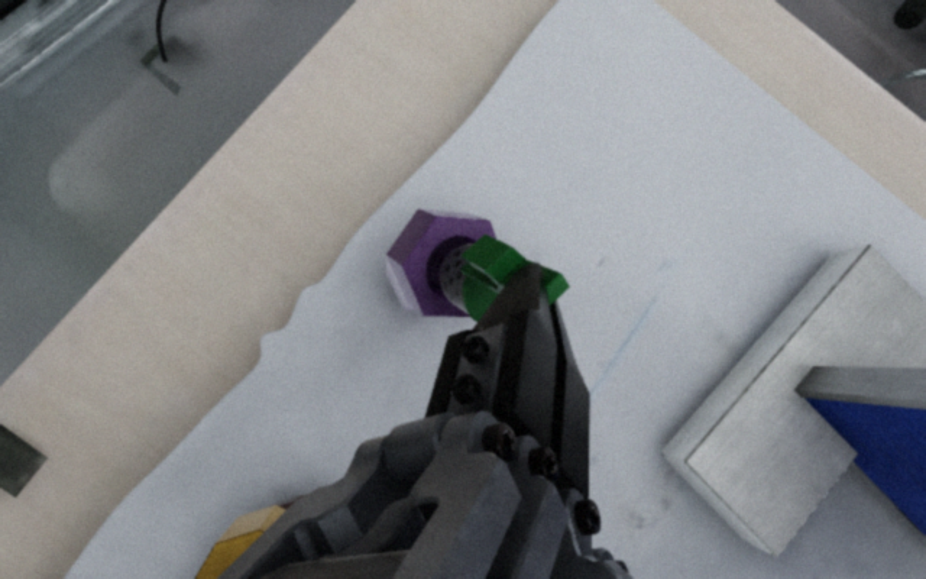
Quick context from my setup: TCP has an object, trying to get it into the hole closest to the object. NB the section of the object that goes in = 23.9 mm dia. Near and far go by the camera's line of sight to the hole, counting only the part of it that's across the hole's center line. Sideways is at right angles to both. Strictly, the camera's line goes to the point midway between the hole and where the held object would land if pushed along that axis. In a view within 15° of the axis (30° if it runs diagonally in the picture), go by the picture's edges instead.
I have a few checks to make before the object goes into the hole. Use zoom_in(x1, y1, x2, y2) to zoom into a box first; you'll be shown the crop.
zoom_in(350, 130, 620, 400)
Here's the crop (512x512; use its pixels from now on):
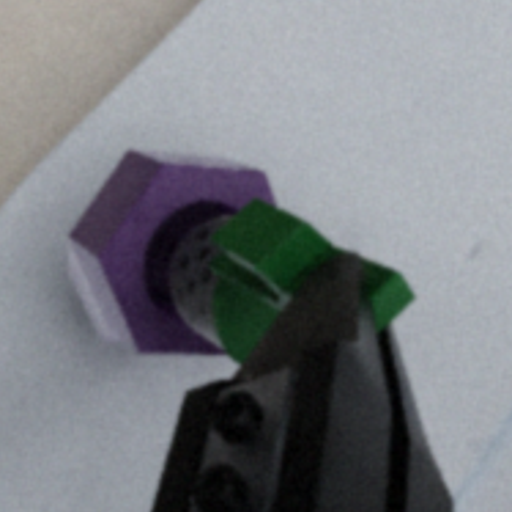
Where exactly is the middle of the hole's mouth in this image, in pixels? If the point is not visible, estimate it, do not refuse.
(203, 263)
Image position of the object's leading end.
(216, 270)
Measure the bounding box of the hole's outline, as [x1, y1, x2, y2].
[143, 200, 260, 325]
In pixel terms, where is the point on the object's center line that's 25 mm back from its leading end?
(276, 302)
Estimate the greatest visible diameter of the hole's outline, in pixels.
128
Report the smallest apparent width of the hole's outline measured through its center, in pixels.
113
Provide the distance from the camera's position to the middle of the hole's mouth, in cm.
20.5 cm
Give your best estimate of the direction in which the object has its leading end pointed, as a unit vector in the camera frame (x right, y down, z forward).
[-0.41, -0.25, 0.88]
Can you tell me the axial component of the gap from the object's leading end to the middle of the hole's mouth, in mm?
2
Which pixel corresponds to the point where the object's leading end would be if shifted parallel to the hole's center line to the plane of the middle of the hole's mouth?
(212, 267)
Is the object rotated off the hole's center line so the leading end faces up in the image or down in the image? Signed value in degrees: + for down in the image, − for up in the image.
1
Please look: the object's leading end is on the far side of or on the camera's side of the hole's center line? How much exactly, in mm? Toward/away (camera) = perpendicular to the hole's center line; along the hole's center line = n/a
2 mm to the far side
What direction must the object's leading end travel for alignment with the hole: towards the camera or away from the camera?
towards
